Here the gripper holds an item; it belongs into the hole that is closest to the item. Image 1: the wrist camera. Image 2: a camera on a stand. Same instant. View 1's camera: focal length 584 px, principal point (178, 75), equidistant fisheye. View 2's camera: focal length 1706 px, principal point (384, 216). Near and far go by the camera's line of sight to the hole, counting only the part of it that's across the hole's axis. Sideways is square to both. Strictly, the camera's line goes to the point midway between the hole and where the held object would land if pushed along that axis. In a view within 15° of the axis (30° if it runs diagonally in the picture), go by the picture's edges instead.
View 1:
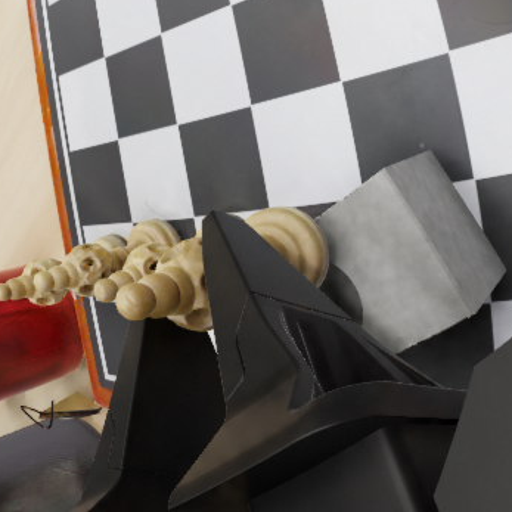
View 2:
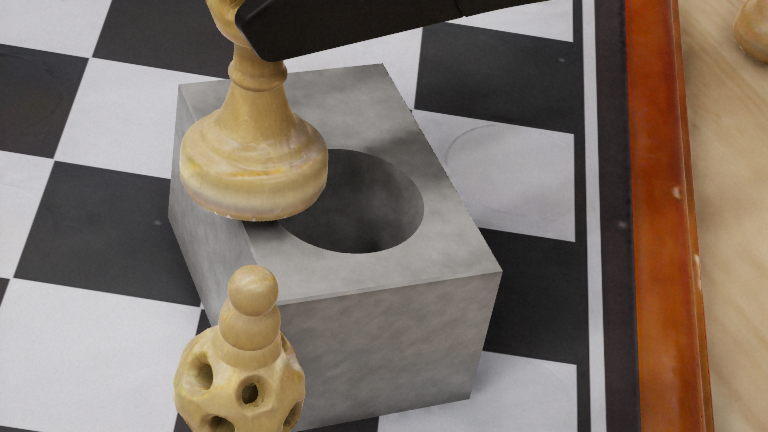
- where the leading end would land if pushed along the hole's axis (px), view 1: (294, 249)
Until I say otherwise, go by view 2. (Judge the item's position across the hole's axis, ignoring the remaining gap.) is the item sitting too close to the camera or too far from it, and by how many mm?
too close to the camera, 4 mm
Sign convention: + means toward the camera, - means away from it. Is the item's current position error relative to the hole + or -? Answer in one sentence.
The error is +.
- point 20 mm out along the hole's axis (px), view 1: (276, 332)
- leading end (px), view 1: (287, 253)
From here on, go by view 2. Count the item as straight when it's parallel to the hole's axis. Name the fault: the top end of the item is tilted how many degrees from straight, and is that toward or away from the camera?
7 degrees away from the camera
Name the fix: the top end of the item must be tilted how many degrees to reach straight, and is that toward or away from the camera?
7 degrees toward the camera
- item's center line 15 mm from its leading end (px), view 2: (256, 115)
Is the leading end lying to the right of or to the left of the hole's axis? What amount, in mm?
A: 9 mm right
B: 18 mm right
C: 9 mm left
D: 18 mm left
D
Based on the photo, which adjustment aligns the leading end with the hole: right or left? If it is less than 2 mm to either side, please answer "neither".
right
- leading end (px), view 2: (253, 183)
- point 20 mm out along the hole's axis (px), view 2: (359, 118)
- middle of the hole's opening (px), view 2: (345, 199)
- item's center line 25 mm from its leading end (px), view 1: (241, 270)
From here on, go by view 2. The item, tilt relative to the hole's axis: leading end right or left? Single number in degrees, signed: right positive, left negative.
4
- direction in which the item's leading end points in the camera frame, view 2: [-0.08, 0.83, 0.56]
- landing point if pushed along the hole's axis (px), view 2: (251, 198)
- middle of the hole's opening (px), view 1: (315, 307)
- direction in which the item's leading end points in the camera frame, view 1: [0.62, 0.08, 0.78]
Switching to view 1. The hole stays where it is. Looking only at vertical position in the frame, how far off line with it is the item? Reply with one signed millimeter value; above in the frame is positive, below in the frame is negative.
+18 mm
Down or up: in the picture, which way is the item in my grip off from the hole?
up
